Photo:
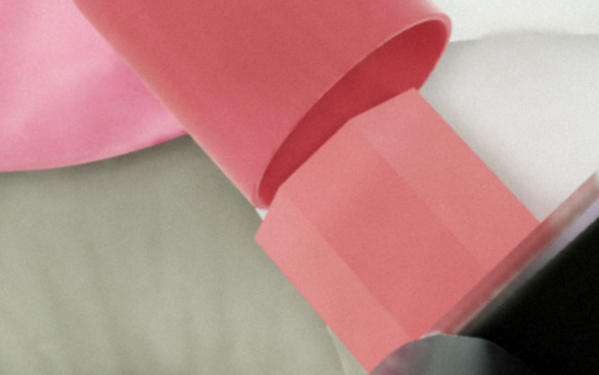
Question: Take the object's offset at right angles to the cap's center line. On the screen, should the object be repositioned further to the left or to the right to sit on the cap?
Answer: It should be repositioned further to the right.

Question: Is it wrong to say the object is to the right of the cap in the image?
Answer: Yes

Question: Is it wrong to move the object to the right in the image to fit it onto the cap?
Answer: No

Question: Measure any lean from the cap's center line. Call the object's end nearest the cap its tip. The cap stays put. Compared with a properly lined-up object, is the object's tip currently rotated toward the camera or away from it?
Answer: The tip is rotated 3° away from the camera.

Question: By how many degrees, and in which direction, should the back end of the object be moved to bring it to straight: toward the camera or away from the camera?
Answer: 3°, away from the camera

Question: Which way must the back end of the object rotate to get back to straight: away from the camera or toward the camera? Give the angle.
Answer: Away from the camera, 3°

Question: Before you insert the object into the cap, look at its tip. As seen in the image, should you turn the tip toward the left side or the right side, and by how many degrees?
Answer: The left side, 2 degrees
